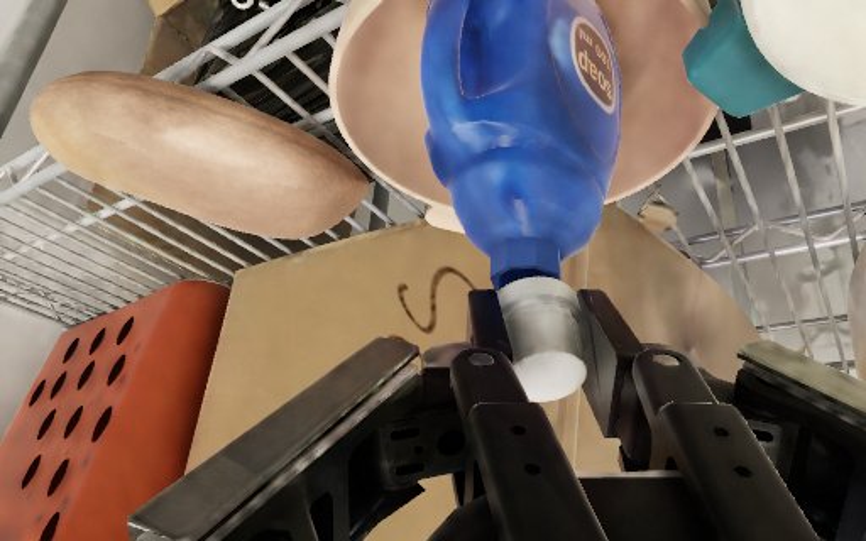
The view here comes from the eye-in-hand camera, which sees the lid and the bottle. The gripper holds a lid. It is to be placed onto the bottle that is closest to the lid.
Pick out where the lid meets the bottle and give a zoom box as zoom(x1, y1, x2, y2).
zoom(440, 250, 650, 460)
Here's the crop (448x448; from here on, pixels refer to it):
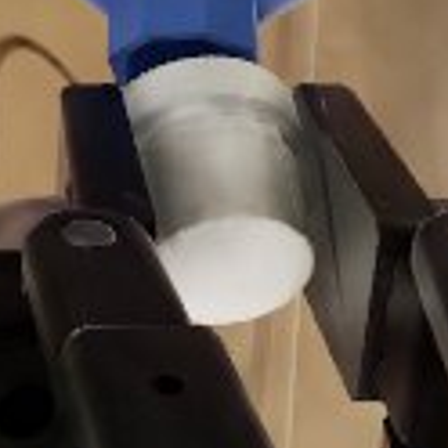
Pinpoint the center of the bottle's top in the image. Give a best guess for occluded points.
[183, 68]
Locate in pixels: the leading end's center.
[196, 125]
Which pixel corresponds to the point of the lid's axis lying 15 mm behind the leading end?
[216, 218]
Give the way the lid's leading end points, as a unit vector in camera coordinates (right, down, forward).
[-0.04, -0.68, 0.73]
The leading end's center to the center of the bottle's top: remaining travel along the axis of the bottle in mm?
7.7 mm
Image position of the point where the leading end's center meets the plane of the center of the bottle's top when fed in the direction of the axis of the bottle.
[196, 70]
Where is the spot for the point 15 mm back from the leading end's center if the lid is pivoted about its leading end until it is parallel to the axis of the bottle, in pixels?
[194, 239]
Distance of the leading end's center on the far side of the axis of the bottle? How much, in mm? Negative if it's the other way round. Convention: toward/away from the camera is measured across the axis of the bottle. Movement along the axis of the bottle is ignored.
0.4
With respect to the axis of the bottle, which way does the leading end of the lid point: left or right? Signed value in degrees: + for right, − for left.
-9
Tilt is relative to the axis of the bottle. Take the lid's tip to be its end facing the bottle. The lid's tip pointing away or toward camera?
away
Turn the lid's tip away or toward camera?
toward
